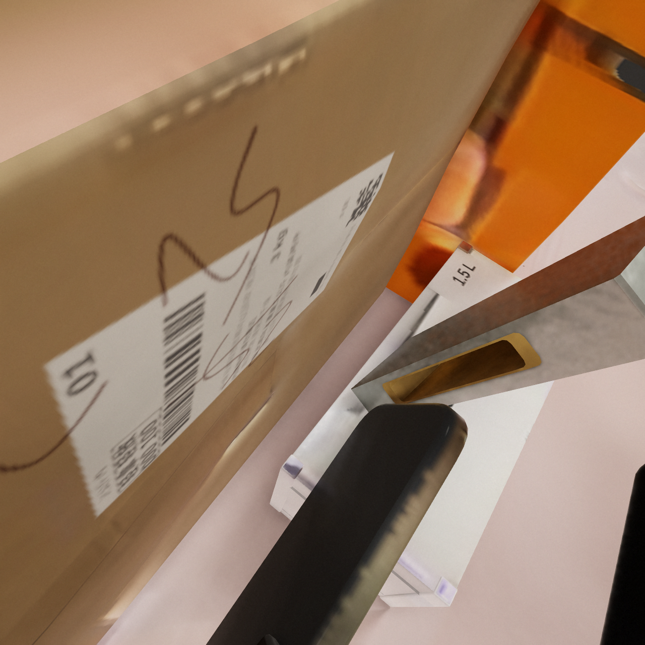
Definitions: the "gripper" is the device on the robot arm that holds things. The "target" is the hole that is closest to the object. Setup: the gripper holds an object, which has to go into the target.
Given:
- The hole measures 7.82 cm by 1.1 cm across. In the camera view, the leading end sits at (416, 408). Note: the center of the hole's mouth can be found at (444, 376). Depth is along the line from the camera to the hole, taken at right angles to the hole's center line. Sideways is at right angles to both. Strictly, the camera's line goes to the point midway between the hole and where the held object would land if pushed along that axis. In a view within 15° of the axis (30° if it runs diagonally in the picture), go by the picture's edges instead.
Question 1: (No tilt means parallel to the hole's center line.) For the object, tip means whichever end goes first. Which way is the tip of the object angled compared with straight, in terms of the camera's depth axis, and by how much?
Toward the camera, 13°
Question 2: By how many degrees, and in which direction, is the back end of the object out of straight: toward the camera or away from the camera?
13°, away from the camera
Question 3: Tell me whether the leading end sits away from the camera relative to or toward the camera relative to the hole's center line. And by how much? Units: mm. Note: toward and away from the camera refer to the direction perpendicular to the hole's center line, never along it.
Away, 14.5 mm
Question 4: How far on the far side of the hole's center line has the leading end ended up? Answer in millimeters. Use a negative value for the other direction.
14.5
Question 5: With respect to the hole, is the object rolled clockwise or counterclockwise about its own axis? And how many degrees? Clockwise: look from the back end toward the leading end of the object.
Clockwise, 2°
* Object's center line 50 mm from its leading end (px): (346, 517)
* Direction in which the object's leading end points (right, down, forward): [0.59, -0.75, 0.31]
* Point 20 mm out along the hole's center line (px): (412, 407)
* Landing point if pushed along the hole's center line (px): (432, 393)
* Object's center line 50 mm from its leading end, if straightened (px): (329, 494)
